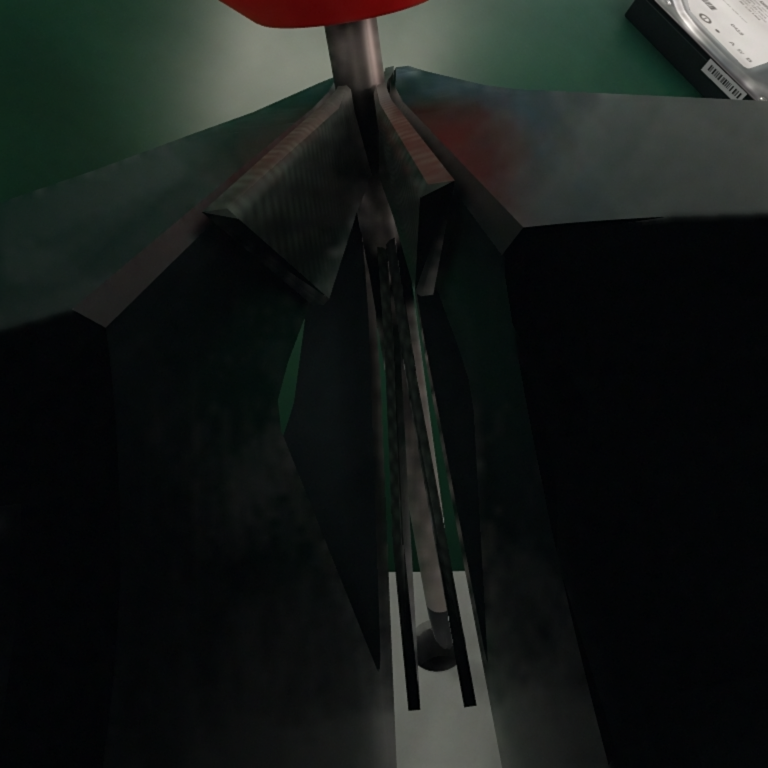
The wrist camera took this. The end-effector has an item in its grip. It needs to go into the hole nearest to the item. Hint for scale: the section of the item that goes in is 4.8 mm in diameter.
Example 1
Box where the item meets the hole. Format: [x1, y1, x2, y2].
[340, 570, 510, 740]
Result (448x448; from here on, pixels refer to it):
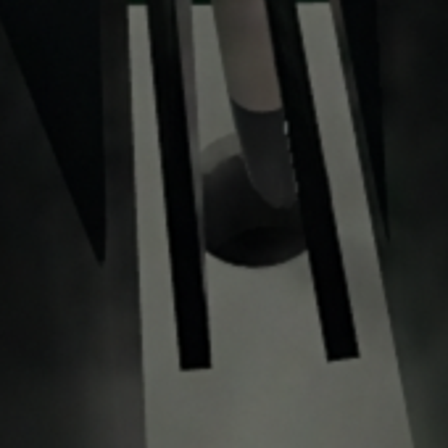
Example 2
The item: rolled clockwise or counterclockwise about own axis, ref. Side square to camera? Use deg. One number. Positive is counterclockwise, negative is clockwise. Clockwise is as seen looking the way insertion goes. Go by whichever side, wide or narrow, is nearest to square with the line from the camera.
-8
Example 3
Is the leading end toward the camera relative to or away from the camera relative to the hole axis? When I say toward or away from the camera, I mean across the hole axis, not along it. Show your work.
Leading end at (282, 201), hole at (255, 196)
Gap along the axis ≈ 4.4 mm
Pushed straight in, it lands at (286, 236)
Its miss has a component of 44.2 px toward the camera
Scale that way ≈ 13.18 px/mm
Offset = 44.2 / 13.18 = 3.4 mm
Final answer: Toward
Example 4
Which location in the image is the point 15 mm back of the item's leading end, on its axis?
(262, 67)
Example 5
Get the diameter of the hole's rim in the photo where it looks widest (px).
152 px
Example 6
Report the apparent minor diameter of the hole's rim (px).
138 px
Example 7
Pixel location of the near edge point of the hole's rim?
(265, 267)
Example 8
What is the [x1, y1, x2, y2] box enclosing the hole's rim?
[180, 128, 332, 268]
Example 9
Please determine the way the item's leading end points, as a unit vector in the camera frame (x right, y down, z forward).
[0.14, 0.79, 0.60]
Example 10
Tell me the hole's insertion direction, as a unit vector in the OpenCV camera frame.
[0.13, 0.78, 0.61]
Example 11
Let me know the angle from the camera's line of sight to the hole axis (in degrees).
31°
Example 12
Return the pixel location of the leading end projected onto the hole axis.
(250, 161)
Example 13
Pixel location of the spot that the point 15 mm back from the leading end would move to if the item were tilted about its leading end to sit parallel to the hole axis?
(265, 70)
